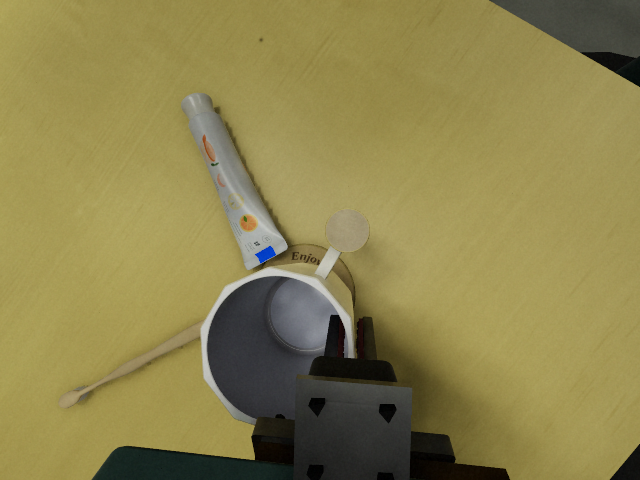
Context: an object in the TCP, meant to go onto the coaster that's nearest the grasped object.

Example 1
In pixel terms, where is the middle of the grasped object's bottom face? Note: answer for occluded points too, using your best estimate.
[306, 310]

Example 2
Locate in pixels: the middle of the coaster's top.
[303, 294]

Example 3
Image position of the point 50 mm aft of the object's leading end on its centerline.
[295, 323]

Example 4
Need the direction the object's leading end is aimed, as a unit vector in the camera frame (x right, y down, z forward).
[0.11, 0.06, 0.99]

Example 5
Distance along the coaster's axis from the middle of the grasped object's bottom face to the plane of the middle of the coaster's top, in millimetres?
Unclear from nearly end-on: about 1 to 30 mm. A side view would help.

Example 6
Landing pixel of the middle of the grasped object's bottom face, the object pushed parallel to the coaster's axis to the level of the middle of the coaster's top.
[310, 305]

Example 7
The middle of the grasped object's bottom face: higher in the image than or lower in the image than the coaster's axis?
lower

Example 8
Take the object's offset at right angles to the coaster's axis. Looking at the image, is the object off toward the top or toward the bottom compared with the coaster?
It's off toward the bottom of the image.
